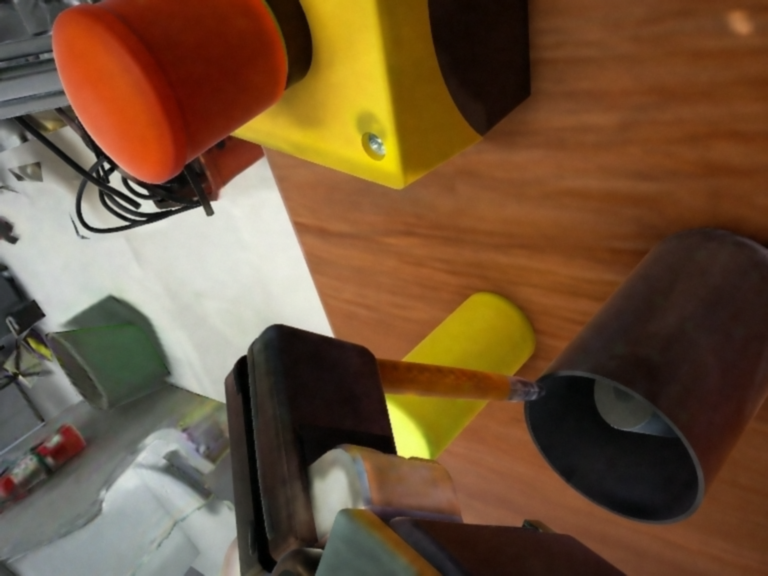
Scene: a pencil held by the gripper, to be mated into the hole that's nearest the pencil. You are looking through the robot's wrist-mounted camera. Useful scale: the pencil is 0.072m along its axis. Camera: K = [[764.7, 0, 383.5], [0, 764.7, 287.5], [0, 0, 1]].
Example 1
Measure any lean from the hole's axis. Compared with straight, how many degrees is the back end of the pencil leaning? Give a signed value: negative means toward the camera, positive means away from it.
-6°
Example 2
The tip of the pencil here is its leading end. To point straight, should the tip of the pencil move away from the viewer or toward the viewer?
toward
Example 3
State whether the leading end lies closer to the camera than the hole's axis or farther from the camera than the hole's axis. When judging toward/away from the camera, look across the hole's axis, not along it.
Farther
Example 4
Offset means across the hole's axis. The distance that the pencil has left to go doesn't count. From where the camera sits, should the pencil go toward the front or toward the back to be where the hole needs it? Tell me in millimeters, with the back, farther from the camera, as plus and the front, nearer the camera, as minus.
-4.8 mm
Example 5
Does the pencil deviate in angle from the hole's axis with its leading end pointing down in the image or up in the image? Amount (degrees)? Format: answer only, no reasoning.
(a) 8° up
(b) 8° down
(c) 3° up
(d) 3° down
c
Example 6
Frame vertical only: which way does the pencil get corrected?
Toward the top
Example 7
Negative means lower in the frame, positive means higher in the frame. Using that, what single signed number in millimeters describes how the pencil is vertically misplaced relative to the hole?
-4.2 mm
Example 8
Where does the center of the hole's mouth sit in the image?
[625, 389]
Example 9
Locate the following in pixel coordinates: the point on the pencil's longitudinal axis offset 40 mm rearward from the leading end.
[403, 378]
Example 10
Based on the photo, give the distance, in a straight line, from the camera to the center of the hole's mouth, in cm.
18.8 cm
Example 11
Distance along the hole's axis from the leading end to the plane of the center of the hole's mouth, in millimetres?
22.2 mm
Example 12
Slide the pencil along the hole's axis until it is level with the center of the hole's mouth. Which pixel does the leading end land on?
[605, 403]
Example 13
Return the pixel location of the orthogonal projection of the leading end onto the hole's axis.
[558, 375]
